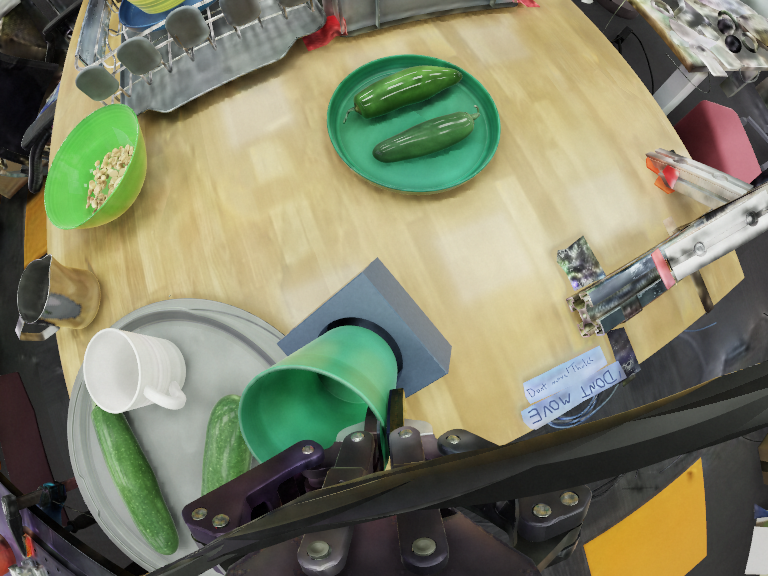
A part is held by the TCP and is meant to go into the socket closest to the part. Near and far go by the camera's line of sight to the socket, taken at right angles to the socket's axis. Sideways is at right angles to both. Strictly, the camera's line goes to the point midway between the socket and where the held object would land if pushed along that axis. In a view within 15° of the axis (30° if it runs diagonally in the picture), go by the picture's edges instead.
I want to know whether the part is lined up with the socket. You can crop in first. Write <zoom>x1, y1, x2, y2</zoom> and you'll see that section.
<zoom>260, 290, 480, 510</zoom>
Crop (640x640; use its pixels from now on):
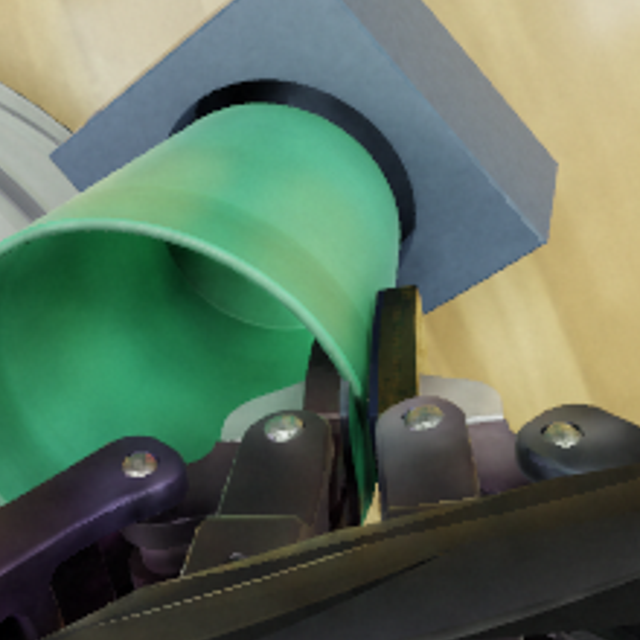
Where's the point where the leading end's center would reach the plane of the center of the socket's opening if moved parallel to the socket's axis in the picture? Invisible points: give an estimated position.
(284, 205)
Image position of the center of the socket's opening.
(283, 202)
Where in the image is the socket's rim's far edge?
(230, 290)
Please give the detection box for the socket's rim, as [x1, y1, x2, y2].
[159, 79, 414, 312]
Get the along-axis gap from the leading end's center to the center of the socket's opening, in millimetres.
8
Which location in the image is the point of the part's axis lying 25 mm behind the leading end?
(243, 270)
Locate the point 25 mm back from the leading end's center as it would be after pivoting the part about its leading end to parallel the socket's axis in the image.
(238, 281)
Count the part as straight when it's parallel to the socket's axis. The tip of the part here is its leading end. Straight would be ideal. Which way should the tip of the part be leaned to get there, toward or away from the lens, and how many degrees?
Toward the lens, 7°
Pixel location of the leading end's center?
(274, 221)
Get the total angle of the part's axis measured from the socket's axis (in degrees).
7
